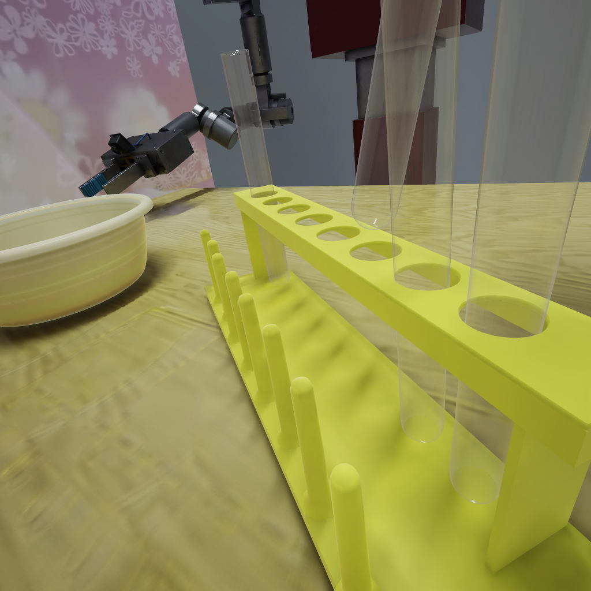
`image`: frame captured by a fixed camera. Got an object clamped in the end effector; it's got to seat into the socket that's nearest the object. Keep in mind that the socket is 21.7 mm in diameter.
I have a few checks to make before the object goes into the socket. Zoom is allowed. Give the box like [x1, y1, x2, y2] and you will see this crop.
[290, 110, 470, 290]
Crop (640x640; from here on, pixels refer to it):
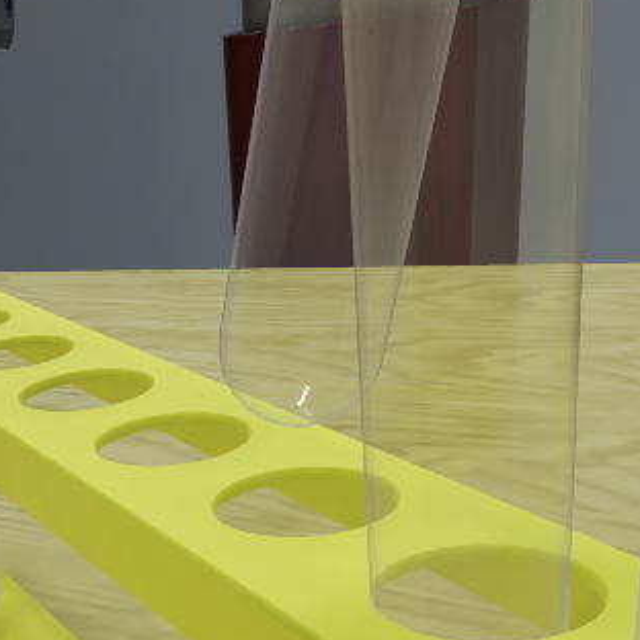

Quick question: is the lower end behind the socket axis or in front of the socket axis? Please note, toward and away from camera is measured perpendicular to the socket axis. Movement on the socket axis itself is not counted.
in front

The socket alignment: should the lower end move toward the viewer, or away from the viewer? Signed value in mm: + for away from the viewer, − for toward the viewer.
1.5

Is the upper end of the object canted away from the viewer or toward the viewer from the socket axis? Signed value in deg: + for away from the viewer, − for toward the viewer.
6

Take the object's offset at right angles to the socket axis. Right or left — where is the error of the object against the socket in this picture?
Left

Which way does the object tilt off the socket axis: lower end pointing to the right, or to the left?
left

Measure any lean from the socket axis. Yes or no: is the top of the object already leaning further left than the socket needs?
no

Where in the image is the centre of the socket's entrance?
(304, 499)

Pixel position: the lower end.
(286, 424)

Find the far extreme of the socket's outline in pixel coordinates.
(302, 467)

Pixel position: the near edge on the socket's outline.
(306, 536)

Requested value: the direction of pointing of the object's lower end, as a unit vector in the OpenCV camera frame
[-0.10, 0.91, 0.41]

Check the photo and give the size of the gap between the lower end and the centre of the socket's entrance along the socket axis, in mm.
10.0 mm

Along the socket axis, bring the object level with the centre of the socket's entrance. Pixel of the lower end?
(289, 505)

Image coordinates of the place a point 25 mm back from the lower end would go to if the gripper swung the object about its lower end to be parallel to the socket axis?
(277, 198)
